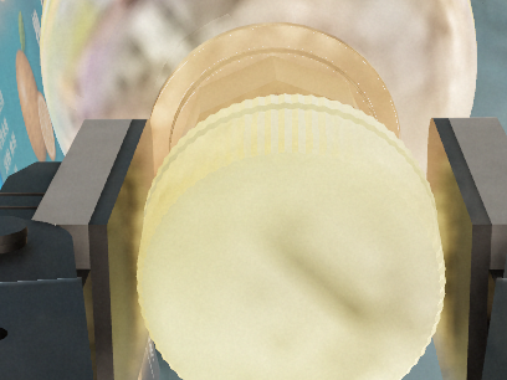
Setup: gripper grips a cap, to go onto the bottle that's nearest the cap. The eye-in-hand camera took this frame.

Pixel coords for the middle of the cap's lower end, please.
(289, 232)
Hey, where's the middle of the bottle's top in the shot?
(278, 182)
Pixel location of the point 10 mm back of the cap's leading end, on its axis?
(288, 273)
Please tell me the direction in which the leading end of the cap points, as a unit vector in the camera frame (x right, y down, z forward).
[0.05, -0.40, 0.91]
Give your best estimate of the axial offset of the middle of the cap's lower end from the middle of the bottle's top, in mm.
21.9 mm
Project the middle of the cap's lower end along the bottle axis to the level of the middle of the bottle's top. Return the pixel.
(280, 160)
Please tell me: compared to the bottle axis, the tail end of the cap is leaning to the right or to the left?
Left
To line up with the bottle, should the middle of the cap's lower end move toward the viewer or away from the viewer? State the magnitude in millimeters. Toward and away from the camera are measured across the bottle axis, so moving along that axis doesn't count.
Away, 2.7 mm
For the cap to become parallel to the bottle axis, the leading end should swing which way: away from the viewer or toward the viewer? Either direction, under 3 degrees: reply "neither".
neither
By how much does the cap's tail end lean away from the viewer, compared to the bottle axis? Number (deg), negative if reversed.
1
